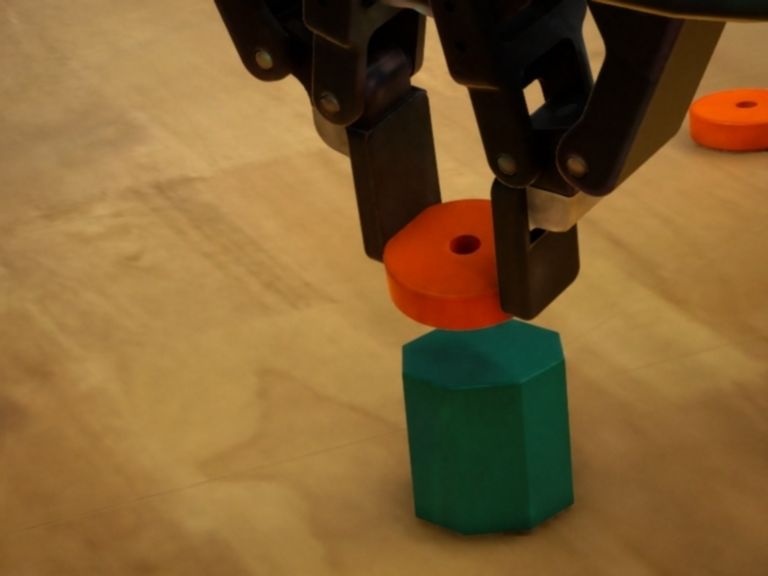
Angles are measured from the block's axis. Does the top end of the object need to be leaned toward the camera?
No
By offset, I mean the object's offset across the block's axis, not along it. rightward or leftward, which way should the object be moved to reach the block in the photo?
rightward
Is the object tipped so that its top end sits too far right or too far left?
left
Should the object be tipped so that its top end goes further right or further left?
right
